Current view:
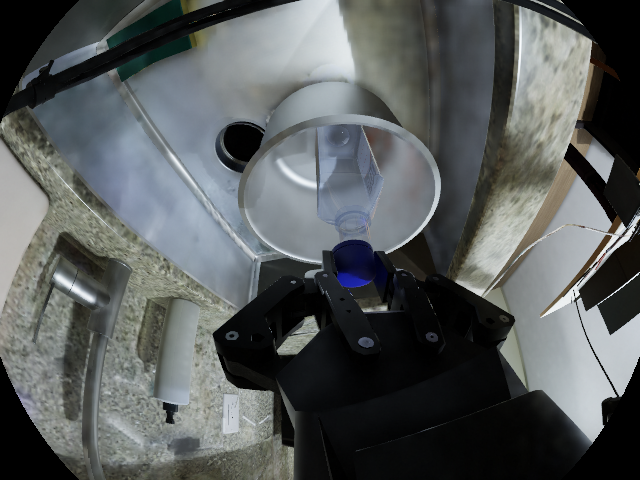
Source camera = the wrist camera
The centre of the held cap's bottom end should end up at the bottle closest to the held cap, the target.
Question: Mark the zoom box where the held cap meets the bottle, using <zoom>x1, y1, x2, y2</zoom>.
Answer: <zoom>310, 200, 420, 310</zoom>
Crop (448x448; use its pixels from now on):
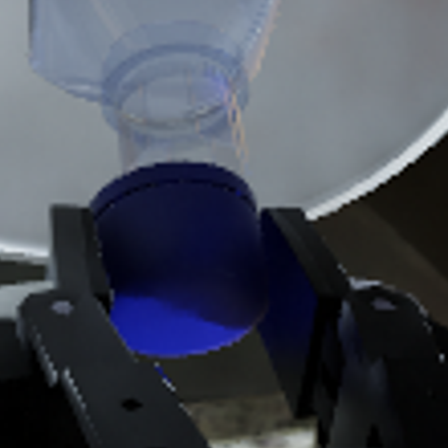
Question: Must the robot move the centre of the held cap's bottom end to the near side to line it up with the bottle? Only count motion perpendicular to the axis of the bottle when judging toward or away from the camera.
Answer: No
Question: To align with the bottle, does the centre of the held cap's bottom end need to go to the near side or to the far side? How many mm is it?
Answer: Far side, 8 mm
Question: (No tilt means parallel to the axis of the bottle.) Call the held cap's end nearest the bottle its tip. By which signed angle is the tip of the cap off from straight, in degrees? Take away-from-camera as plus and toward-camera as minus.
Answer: +4°
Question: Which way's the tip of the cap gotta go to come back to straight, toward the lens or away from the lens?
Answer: Toward
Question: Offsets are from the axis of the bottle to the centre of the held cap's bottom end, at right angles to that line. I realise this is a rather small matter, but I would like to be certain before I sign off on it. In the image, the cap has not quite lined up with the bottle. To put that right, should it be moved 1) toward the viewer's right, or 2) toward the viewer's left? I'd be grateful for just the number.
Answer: 1
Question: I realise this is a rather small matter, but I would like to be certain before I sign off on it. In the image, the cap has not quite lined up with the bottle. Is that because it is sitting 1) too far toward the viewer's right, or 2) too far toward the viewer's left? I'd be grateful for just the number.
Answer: 2
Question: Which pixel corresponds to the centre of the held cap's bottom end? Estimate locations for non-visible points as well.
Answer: [171, 216]
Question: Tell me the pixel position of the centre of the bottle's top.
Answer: [187, 175]
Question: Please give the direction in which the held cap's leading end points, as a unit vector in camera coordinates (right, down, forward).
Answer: [-0.02, -0.76, 0.65]
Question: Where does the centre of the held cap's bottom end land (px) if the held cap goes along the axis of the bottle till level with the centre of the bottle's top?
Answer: [162, 154]
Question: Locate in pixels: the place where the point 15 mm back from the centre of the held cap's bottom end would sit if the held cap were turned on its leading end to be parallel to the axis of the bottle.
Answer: [180, 288]
